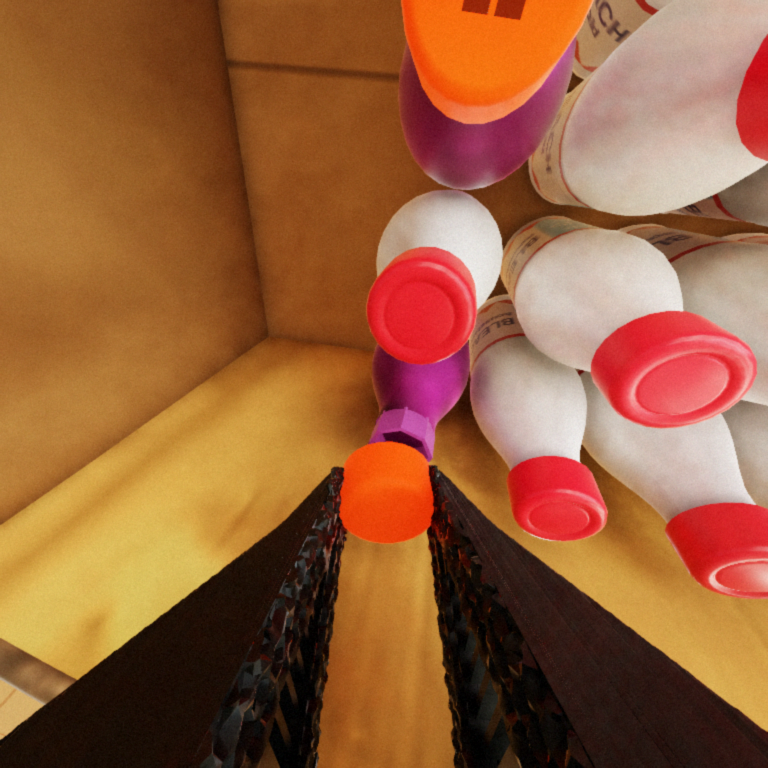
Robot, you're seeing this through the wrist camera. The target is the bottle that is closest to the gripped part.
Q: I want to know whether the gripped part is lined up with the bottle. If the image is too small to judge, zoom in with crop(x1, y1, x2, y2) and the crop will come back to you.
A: crop(330, 390, 470, 530)
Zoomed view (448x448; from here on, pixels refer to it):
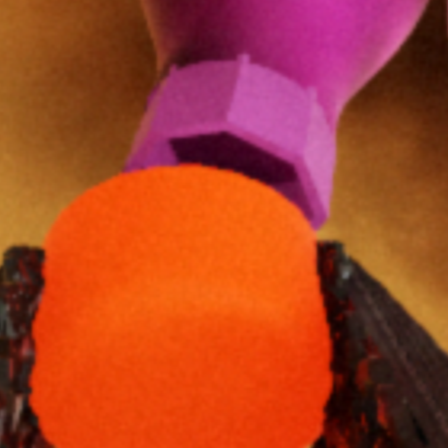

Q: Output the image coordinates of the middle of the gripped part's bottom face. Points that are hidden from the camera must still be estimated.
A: (181, 274)

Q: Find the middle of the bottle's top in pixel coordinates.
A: (221, 199)

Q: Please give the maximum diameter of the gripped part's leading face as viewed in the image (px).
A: 285 px

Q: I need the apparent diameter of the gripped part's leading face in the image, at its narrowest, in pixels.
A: 203 px

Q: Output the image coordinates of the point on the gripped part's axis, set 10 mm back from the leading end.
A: (181, 354)

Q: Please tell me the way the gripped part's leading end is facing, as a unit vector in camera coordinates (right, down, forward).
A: [0.00, -0.49, 0.87]

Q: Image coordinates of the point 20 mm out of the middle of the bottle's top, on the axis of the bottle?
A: (185, 346)

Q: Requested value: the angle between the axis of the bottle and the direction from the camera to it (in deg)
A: 48°

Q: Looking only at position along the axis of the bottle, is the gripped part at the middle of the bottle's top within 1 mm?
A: No

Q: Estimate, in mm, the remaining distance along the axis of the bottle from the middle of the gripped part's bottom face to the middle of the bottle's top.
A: 12.9 mm

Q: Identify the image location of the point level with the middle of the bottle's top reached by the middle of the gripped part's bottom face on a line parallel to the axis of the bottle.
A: (204, 186)

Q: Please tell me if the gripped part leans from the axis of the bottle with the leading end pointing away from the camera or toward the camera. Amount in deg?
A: Away, 7°

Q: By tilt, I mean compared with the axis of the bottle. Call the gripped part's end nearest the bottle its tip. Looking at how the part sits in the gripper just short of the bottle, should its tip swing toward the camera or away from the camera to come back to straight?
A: Its tip should swing 7° toward the camera.

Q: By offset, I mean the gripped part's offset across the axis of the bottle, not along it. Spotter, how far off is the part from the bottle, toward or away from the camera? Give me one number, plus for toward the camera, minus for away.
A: +1.3 mm

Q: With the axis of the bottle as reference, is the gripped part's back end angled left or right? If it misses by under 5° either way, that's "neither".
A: Right
